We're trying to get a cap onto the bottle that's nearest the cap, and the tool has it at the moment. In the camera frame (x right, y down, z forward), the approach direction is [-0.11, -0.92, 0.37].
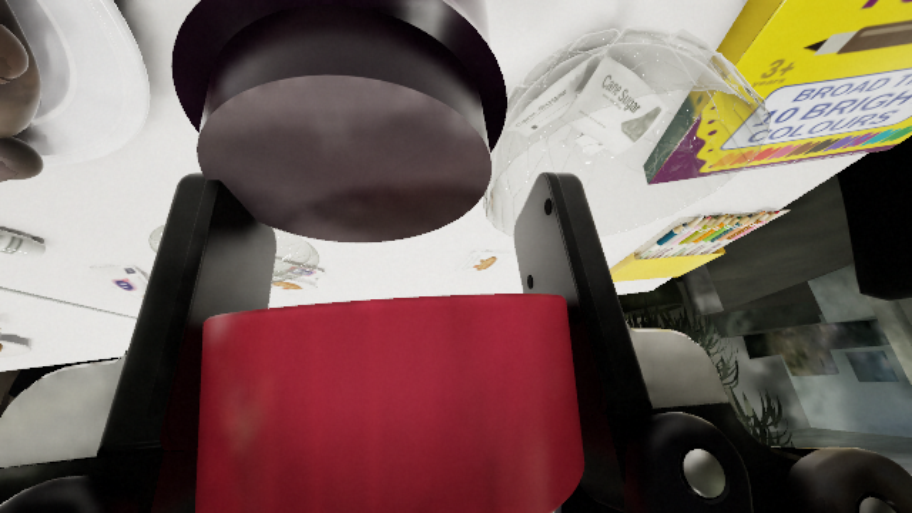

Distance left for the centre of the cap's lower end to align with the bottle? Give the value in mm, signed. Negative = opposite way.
5.5

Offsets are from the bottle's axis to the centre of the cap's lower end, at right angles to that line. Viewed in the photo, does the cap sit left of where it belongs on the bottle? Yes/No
No

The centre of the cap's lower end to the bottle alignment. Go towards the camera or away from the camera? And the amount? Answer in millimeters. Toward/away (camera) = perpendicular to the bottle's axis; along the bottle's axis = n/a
towards, 5.2 mm

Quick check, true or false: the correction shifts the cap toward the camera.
True

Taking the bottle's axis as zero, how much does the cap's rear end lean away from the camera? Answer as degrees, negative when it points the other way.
11.2

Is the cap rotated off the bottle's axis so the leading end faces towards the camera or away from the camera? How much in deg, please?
towards, 11.2°

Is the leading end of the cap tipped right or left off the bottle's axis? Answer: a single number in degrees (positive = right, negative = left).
-0.1
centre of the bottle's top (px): (359, 187)
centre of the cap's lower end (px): (399, 310)
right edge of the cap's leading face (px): (547, 301)
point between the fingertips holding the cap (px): (396, 191)
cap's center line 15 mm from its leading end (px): (403, 413)
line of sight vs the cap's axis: 87.3°
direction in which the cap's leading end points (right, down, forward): [-0.07, -0.98, 0.19]
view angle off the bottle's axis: 57.0°
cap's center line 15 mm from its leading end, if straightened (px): (404, 416)
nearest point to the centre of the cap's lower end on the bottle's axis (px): (360, 304)
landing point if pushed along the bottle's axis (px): (394, 204)
